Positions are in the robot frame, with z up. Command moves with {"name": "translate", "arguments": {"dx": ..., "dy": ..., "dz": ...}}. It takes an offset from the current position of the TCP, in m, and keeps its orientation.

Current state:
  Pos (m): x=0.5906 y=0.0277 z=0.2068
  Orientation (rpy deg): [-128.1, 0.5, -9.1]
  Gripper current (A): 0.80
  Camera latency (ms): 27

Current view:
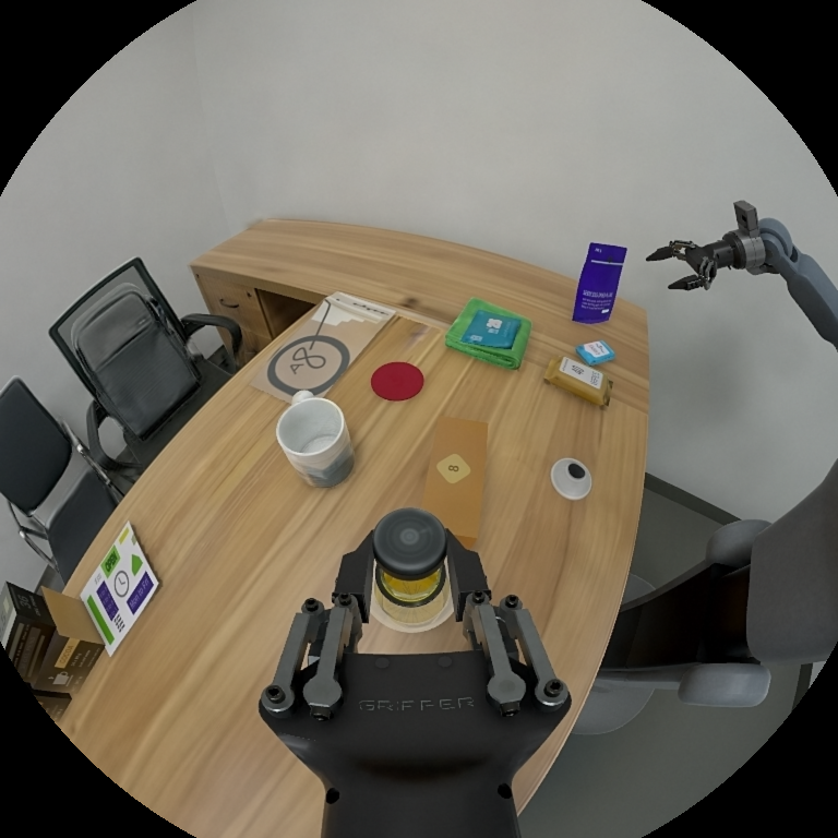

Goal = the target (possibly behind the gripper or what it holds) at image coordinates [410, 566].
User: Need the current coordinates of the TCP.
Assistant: x=0.5906 y=0.0277 z=0.2068
